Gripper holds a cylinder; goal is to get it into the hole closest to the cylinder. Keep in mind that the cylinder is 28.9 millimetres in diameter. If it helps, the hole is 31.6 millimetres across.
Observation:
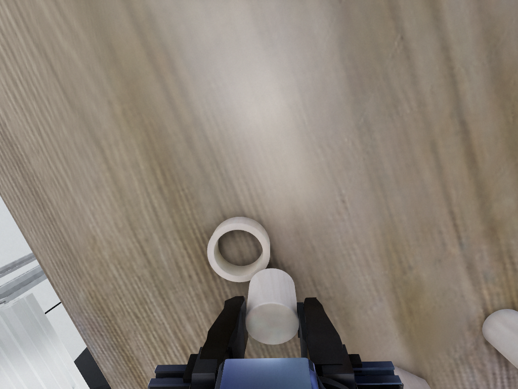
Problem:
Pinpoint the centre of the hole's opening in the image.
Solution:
[238, 253]

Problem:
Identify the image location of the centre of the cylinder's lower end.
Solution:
[271, 287]

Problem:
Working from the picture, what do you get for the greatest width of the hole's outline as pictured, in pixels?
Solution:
50 px

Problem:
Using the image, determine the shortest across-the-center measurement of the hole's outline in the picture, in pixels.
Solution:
46 px

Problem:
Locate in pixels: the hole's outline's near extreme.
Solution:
[240, 230]

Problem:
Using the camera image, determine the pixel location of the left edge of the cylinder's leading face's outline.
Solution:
[249, 284]

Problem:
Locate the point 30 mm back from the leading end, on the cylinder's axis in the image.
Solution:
[272, 324]

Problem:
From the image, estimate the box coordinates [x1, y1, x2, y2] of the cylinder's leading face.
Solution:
[249, 268, 294, 305]

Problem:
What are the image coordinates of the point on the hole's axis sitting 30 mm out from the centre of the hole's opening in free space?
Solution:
[231, 277]

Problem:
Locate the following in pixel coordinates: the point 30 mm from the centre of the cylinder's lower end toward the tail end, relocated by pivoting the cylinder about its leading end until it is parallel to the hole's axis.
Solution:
[272, 318]

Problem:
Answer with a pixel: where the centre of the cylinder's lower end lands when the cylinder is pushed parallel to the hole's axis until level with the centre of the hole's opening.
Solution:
[271, 282]

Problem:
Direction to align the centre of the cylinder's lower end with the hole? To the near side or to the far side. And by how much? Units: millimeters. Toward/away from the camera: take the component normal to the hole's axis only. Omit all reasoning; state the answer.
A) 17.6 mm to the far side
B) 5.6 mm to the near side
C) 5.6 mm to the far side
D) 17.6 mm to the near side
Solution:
D

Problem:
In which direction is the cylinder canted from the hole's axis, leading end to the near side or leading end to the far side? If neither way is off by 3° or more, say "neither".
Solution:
Near side

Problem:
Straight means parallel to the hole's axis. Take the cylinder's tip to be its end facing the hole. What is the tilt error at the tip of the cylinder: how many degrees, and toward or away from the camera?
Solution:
8° toward the camera
